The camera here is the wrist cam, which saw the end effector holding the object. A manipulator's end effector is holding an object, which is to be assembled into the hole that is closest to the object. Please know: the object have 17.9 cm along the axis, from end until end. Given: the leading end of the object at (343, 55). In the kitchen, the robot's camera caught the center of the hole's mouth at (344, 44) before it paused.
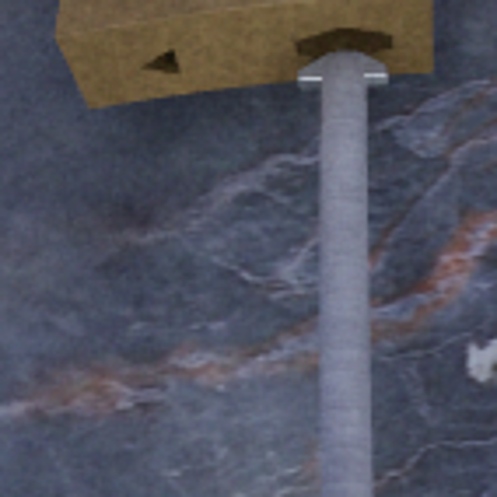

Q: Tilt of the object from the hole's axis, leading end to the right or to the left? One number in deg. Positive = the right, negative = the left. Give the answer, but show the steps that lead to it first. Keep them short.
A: Leading end at (343, 55)
50 mm back along its center line: (344, 296)
If it were straight, that would be at (348, 296)
The difference has a component of 4.2 px to the left
At about 7.01 px/mm, that's 4.2 / 7.01 = 0.6 mm
Its back end leans asin(0.6 / 50) = 1° that way, so its leading end points to the right
Answer: +1
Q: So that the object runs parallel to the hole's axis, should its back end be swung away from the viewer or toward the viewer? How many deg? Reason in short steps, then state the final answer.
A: Leading end at (343, 55)
50 mm back along its center line: (344, 296)
If it were straight, that would be at (348, 296)
The difference has a component of 0.5 px toward the viewer
At about 3.3 px/mm, that's 0.5 / 3.3 = 0.2 mm
Its back end leans asin(0.2 / 50) = 0° that way
Answer: 0 degrees
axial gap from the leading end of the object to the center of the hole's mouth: 2.5 mm
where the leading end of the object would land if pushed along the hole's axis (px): (343, 45)
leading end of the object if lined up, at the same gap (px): (344, 54)
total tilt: 1 degree
